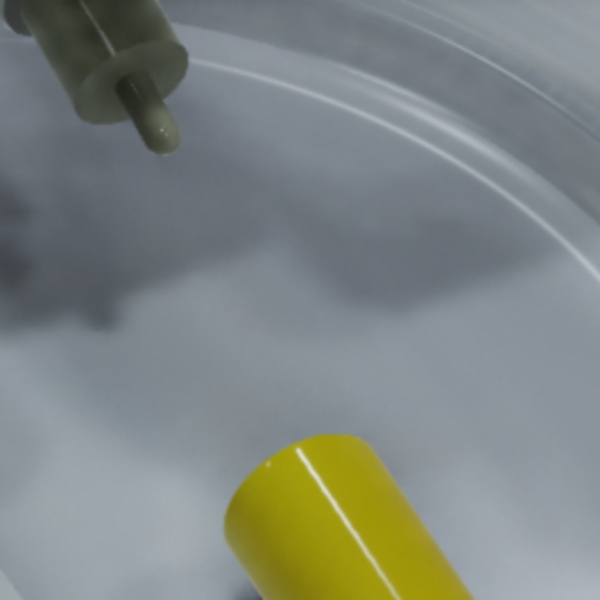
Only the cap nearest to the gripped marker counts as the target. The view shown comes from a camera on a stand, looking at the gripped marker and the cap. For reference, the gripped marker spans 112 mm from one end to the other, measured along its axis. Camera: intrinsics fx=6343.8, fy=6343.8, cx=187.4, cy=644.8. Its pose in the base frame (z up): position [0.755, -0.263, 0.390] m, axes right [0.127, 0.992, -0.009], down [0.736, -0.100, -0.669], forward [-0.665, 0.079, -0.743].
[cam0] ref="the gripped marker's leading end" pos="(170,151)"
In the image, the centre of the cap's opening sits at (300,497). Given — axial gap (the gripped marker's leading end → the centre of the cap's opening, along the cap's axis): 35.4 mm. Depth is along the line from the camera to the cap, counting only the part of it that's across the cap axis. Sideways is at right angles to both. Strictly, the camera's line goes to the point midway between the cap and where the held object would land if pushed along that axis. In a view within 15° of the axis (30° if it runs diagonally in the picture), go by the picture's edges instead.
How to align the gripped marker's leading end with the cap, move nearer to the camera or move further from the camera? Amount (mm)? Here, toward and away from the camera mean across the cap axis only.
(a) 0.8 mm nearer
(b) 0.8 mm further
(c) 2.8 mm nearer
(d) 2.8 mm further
d

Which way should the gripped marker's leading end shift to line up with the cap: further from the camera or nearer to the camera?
further

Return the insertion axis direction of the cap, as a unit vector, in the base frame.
[0.94, 0.33, -0.04]

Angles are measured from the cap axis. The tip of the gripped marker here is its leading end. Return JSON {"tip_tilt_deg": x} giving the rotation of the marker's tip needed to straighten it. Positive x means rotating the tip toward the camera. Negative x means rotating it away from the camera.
{"tip_tilt_deg": 8}

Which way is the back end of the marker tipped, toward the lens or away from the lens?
Toward the lens

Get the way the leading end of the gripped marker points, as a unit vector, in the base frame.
[0.93, 0.31, -0.20]

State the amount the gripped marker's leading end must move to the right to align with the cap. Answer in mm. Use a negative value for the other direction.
-7.4

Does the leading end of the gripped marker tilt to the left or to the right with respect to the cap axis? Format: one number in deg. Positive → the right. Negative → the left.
-4

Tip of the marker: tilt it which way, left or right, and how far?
4° to the right

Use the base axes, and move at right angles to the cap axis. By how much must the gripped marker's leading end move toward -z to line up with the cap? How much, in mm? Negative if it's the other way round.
5.5
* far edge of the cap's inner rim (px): (328,537)
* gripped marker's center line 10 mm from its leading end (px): (120,63)
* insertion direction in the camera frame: [0.45, 0.69, -0.57]
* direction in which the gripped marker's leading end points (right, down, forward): [0.43, 0.79, -0.45]
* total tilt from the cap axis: 9°
